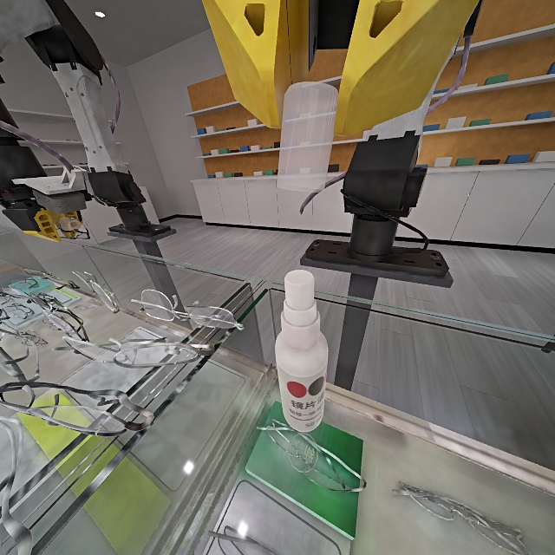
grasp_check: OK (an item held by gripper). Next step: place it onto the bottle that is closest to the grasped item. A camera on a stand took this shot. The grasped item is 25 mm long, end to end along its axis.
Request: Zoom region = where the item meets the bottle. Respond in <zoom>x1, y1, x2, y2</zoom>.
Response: <zoom>130, 40, 440, 350</zoom>
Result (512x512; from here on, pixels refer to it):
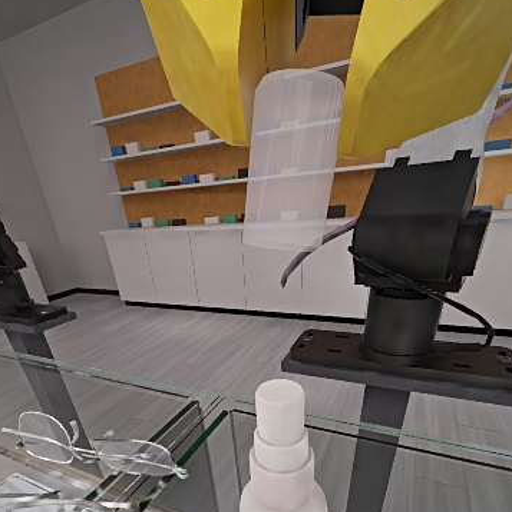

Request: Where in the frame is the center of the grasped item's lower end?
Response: x=281, y=245

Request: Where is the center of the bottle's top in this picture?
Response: x=279, y=389

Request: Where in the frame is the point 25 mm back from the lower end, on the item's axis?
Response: x=302, y=85

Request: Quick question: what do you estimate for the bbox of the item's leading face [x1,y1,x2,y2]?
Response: [242, 240, 320, 251]

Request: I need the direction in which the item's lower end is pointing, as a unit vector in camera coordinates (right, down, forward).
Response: [-0.08, 0.86, 0.51]

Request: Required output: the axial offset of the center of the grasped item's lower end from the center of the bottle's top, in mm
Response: 33.4 mm

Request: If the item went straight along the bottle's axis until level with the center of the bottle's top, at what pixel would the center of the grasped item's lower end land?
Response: x=282, y=382

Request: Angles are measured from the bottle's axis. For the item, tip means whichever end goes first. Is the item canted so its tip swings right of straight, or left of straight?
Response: Left

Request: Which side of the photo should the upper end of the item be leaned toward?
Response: The left.

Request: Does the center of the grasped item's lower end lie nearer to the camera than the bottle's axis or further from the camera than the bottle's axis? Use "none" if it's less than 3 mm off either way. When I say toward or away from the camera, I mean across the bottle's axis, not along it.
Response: Further

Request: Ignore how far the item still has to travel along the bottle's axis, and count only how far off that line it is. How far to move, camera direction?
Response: 3.6 mm toward the camera.
